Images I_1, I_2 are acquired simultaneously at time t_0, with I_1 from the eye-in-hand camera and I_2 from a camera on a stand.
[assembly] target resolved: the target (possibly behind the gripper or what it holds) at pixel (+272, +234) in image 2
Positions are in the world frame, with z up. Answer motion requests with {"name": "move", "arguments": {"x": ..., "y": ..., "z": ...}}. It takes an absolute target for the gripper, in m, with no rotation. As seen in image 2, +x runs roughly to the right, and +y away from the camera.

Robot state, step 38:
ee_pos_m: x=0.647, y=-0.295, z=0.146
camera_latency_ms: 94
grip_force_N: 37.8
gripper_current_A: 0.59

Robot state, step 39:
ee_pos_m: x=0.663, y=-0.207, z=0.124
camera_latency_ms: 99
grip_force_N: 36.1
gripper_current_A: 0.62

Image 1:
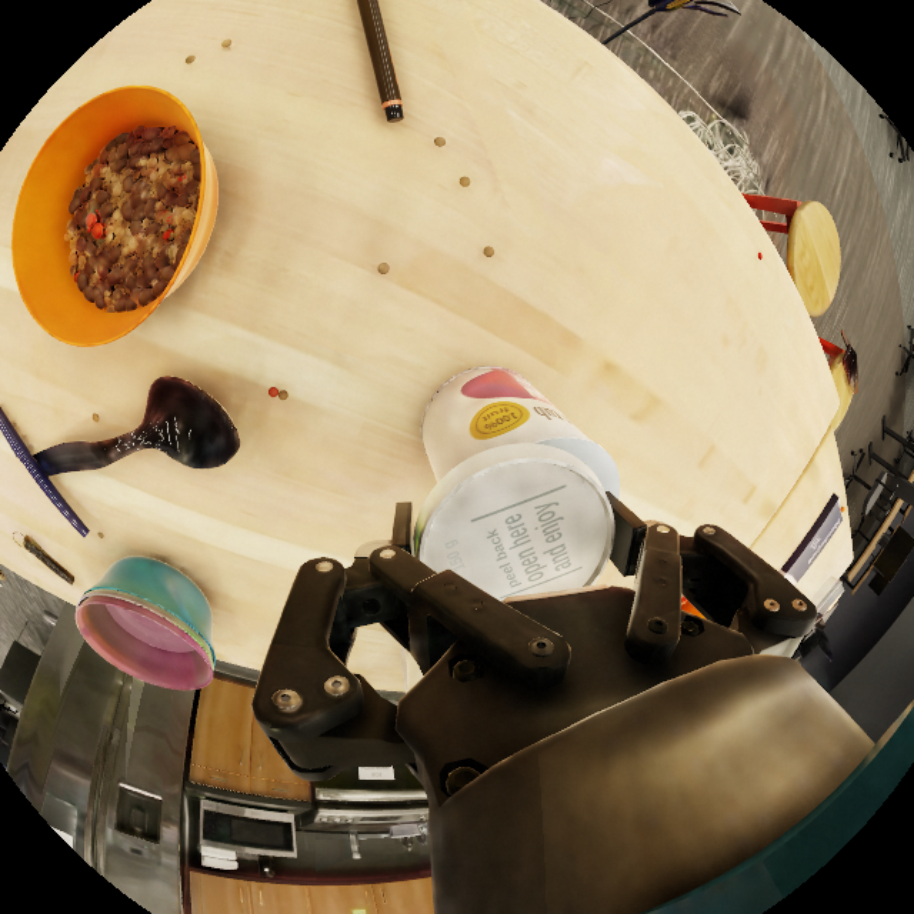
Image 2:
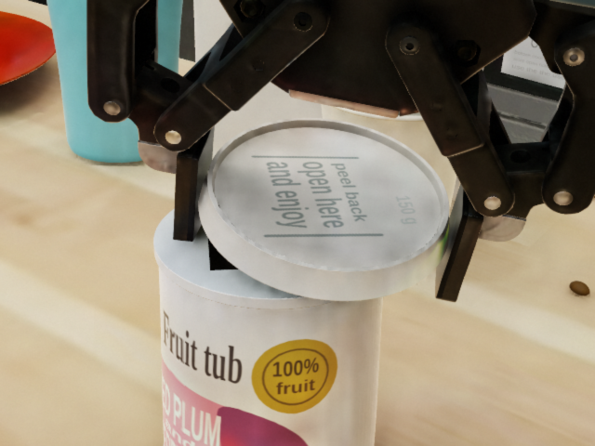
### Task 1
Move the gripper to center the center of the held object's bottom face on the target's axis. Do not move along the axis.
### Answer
{"name": "move", "arguments": {"x": 0.647, "y": -0.206, "z": 0.124}}

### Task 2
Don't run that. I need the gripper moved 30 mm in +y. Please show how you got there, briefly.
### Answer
Now at x=0.663, y=-0.207, z=0.124
Move by x=0.000, y=0.030, z=0.000
x: 0.663 + 0.000 = 0.663
y: -0.207 + 0.030 = -0.177
z: 0.124 + 0.000 = 0.124
Answer: {"name": "move", "arguments": {"x": 0.663, "y": -0.177, "z": 0.124}}

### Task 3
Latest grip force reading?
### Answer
36.1 N
